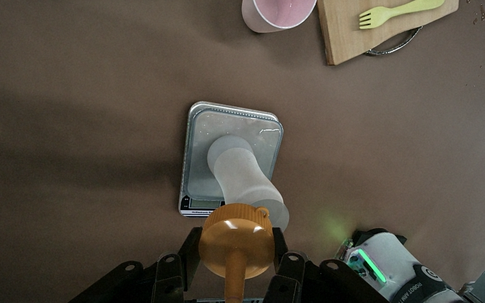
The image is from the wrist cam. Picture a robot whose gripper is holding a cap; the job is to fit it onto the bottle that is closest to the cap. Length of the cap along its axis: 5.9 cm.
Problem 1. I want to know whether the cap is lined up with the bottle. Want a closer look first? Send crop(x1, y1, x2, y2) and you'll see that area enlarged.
crop(130, 130, 300, 300)
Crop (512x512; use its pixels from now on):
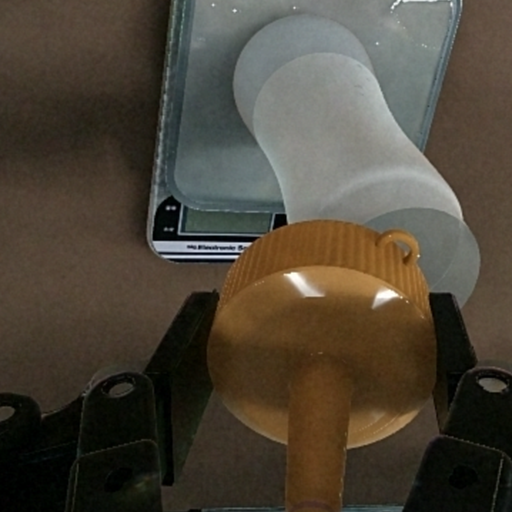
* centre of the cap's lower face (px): [325, 309]
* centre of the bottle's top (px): [385, 250]
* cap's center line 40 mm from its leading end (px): [316, 458]
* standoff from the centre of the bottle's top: 20.7 mm
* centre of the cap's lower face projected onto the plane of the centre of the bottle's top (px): [310, 256]
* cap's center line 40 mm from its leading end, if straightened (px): [369, 459]
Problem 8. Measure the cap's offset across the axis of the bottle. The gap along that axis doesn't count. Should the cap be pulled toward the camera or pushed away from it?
pushed
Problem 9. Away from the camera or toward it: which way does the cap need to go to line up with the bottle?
away
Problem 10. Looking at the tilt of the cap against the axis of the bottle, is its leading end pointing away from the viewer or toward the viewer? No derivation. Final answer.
away
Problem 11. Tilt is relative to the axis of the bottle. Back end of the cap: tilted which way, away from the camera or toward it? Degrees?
Toward the camera, 7°
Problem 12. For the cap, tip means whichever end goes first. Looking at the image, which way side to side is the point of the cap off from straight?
Right
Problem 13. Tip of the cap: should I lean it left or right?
Left.
